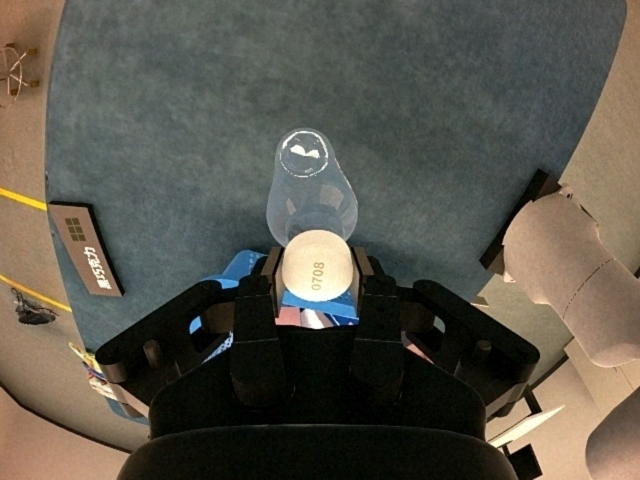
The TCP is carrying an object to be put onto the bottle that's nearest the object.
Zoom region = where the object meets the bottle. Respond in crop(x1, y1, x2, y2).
crop(280, 200, 380, 300)
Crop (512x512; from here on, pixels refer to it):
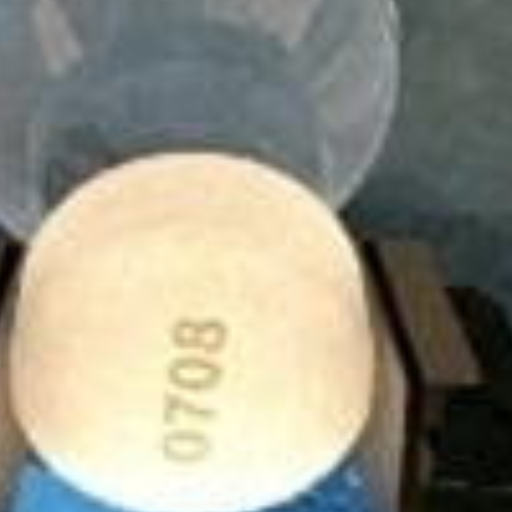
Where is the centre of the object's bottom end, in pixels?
(191, 294)
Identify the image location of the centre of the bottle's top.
(188, 236)
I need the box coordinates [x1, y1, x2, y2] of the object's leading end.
[22, 147, 360, 423]
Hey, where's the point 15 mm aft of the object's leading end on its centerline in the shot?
(192, 383)
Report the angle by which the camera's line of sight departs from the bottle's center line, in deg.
36°
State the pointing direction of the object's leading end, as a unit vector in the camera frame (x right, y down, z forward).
[-0.01, -0.53, 0.85]
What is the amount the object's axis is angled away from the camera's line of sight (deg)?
35°
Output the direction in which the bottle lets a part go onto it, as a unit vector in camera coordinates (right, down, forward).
[-0.09, -0.56, 0.82]
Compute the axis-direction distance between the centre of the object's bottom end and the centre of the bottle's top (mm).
4.2 mm
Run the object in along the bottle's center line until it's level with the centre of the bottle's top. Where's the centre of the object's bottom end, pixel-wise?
(188, 270)
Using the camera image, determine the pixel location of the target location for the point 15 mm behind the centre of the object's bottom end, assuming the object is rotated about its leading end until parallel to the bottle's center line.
(204, 387)
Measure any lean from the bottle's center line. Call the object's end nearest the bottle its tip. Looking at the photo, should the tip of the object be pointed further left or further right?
It should be pointed further left.
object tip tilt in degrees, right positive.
4
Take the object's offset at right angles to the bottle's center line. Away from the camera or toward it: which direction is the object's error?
Away from the camera.
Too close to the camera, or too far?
Too far.
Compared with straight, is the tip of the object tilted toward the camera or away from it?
The tip is tilted 3° away from the camera.
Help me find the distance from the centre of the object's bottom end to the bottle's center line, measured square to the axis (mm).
4.6 mm
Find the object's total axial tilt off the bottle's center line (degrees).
5°
